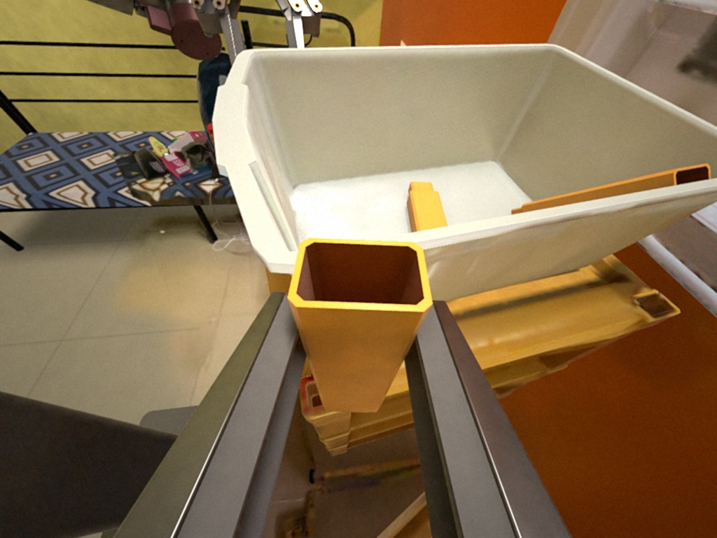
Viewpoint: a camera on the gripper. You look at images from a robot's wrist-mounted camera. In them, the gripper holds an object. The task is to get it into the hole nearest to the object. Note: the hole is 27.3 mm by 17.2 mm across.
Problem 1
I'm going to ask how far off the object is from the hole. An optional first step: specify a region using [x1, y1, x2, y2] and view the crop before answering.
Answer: [280, 330, 430, 480]
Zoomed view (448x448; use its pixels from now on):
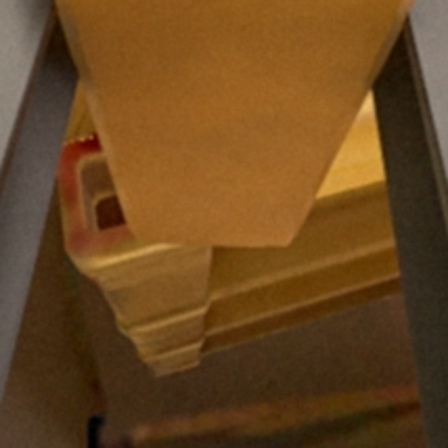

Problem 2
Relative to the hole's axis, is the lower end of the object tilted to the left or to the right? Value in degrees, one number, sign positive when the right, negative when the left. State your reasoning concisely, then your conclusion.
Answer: Lower end at (213,205)
50 mm back along its center line: (218,140)
If it were straight, that would be at (220,141)
The difference has a component of 2.7 px to the left
At about 5.68 px/mm, that's 2.7 / 5.68 = 0.5 mm
Its upper end leans asin(0.5 / 50) = 1° that way, so its lower end points to the right
Answer: 1

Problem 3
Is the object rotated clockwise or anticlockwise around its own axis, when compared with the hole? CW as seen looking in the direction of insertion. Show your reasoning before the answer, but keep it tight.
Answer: Across its lower end, its midline runs from (155,203) to (270,207)
Matched to the hole, that would run from (156,221) to (268,190)
So it's rolled about 16° clockwise
Answer: Clockwise

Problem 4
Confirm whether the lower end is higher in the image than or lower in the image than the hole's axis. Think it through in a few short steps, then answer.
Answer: Lower end at (213,205), hole at (138,179)
Gap along the axis ≈ 1.8 mm
Pushed straight in, it lands at (213,207)
Its miss has a component of 27.0 px toward the bottom of the picture
Scale that way ≈ 4.71 px/mm
Offset = 27.0 / 4.71 = 5.7 mm
Answer: Lower

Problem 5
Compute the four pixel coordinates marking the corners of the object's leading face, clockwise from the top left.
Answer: (158,166), (270,170), (270,247), (152,243)

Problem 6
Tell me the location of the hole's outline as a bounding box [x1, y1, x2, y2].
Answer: [74, 128, 204, 236]

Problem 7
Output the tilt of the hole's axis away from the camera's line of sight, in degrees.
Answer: 14

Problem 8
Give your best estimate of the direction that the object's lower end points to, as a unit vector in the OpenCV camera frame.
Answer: [-0.04, 0.62, 0.78]
